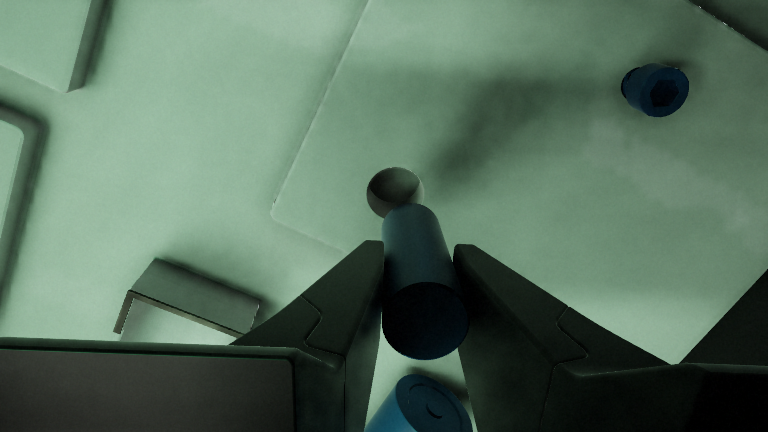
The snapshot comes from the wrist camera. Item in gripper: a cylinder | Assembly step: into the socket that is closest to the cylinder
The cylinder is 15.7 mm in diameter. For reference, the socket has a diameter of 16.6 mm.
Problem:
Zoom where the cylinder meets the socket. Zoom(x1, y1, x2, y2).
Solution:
zoom(260, 50, 580, 370)
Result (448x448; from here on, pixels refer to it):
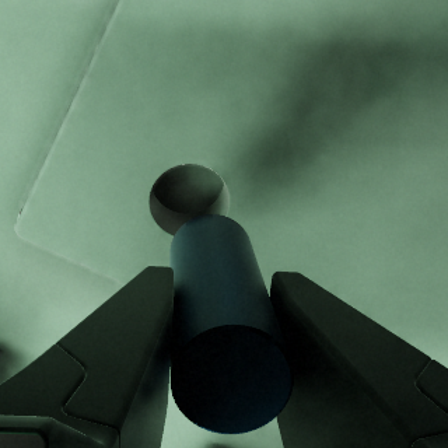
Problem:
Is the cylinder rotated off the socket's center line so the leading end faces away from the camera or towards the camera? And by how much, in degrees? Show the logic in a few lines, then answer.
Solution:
If it were straight, the cylinder would be seen about 26° from end-on
It's seen about 20° from end-on
Its back end leans 26 - 20 = 6° towards the camera, so its leading end points away from the camera
=> Away, 6°
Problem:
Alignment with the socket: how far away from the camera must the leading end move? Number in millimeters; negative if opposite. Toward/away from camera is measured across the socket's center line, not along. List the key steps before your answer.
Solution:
Leading end at [210, 252], socket at [189, 202]
Gap along the axis ≈ 17.1 mm
Pushed straight in, it lands at [205, 217]
Its miss has a component of 17.2 px away from the camera
Scale that way ≈ 4.34 px/mm
Offset = 17.2 / 4.34 = 4.0 mm
=> -4.0
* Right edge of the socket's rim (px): [229, 197]
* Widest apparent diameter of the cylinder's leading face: 82 px
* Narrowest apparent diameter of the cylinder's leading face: 77 px
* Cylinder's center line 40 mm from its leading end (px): [227, 349]
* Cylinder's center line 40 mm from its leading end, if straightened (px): [228, 377]
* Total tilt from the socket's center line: 6°
